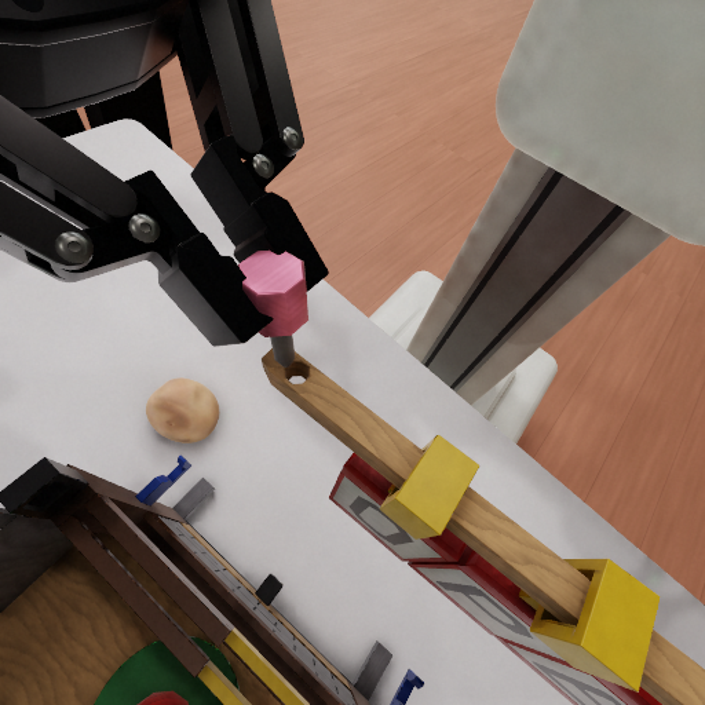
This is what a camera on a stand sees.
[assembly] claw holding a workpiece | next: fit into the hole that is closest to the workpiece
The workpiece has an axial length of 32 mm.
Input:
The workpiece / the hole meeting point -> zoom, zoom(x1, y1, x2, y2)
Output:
zoom(210, 270, 350, 410)
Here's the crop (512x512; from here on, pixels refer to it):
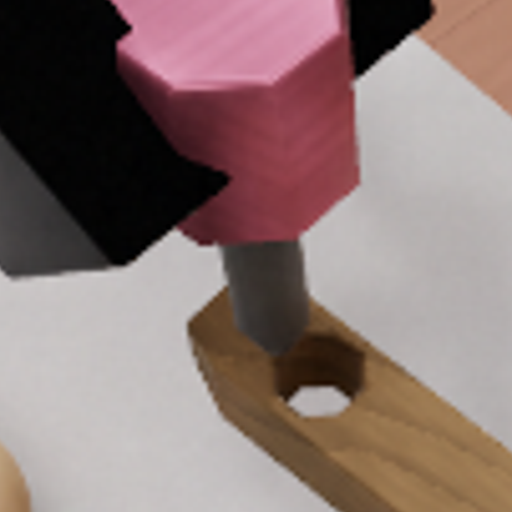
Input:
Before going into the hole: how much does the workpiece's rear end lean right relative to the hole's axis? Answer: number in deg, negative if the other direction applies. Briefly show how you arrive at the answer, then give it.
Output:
Leading end at [278, 344]
30 mm back along its center line: [224, 28]
If it were straight, that would be at [269, 82]
The difference has a component of 46.4 px left
At about 19.57 px/mm, that's 46.4 / 19.57 = 2.4 mm
Its rear end leans asin(2.4 / 30) = 5° that way, so its leading end points right
=> -5
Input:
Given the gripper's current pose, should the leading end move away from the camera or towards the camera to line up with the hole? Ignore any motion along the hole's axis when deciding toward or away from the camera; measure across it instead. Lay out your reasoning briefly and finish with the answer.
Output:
Leading end at [278, 344], hole at [319, 374]
Gap along the axis ≈ 2.2 mm
Pushed straight in, it lands at [278, 358]
Its miss has a component of 16.7 px away from the camera
Scale that way ≈ 12.39 px/mm
Offset = 16.7 / 12.39 = 1.3 mm
=> towards
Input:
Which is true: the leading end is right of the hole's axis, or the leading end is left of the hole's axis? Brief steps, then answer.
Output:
Leading end at [278, 344], hole at [319, 374]
Gap along the axis ≈ 2.2 mm
Pushed straight in, it lands at [278, 358]
Its miss has a component of 40.5 px left
Scale that way ≈ 14.11 px/mm
Offset = 40.5 / 14.11 = 2.9 mm
=> left
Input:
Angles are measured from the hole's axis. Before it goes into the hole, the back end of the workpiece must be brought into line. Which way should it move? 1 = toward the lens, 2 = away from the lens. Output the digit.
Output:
1
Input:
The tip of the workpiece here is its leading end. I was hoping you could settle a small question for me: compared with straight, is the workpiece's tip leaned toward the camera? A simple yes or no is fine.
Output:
Yes
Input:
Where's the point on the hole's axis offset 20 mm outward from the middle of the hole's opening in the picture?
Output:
[323, 228]
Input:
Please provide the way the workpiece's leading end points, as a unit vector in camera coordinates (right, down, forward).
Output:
[-0.05, 0.59, 0.81]
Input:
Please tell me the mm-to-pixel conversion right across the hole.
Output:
14.1
